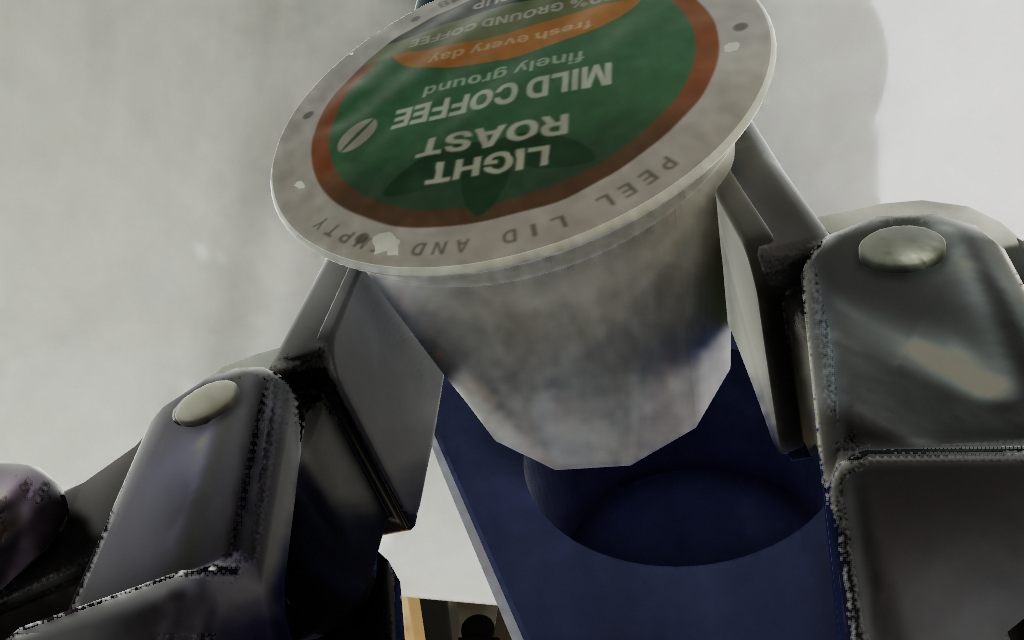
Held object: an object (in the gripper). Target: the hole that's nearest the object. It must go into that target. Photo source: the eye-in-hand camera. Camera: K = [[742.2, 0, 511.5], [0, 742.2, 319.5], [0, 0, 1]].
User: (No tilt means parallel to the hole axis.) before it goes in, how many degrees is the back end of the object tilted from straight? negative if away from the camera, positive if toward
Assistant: +15°
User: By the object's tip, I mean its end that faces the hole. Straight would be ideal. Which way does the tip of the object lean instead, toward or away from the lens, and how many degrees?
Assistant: Away from the lens, 15°
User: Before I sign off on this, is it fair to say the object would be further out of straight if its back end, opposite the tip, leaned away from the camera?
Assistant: No
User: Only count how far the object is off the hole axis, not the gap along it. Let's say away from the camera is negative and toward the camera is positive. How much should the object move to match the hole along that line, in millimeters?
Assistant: +8.1 mm
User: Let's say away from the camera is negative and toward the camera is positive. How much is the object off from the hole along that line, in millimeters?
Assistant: -8.1 mm
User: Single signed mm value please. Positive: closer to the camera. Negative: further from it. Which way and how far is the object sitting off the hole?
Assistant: -8.1
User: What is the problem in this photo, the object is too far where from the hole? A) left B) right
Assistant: A
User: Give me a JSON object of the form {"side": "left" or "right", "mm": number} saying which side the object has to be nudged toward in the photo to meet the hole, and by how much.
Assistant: {"side": "right", "mm": 8.8}
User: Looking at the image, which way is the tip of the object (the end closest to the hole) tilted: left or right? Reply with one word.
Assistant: right
